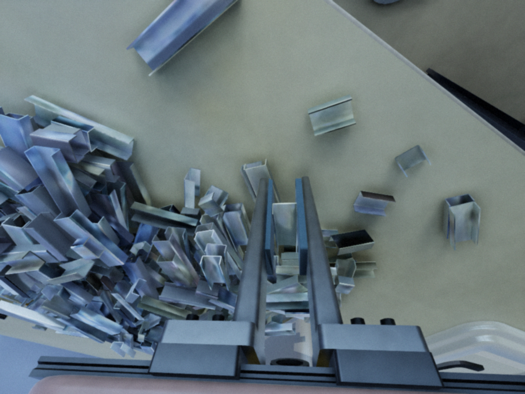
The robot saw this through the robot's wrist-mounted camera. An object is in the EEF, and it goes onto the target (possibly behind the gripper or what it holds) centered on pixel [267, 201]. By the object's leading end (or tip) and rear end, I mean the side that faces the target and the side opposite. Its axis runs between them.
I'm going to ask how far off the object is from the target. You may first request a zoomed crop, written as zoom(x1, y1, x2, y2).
zoom(190, 100, 360, 270)
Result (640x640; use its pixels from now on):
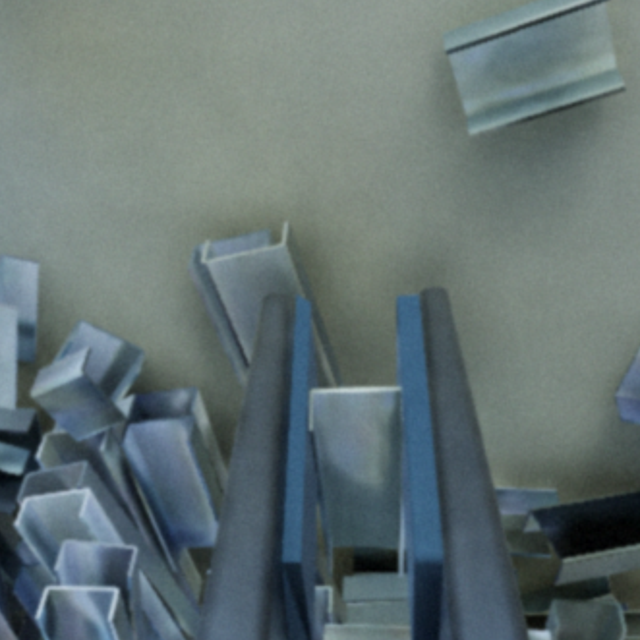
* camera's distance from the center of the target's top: 14.4 cm
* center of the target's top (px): (291, 381)
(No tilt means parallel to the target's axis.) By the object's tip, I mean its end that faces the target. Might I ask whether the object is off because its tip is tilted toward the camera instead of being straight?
Yes
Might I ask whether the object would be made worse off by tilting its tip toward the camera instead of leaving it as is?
Yes
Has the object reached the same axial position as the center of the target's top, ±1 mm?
no
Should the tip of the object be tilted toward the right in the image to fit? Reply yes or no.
yes
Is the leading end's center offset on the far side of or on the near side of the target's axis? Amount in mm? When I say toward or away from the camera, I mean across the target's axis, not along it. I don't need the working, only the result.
far side, 8.7 mm
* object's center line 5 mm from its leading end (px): (361, 507)
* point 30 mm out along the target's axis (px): (276, 534)
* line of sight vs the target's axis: 42 degrees
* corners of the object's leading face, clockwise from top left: (307, 389), (405, 386), (401, 542), (328, 543)
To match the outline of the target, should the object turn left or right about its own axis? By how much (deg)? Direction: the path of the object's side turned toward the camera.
left, 12 degrees
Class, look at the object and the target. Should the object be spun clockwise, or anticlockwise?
anticlockwise
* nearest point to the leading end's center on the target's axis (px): (286, 432)
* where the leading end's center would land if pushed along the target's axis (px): (361, 426)
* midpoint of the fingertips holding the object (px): (357, 351)
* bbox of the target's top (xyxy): [198, 244, 369, 490]
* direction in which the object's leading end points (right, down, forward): [0.03, -0.83, 0.56]
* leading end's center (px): (361, 477)
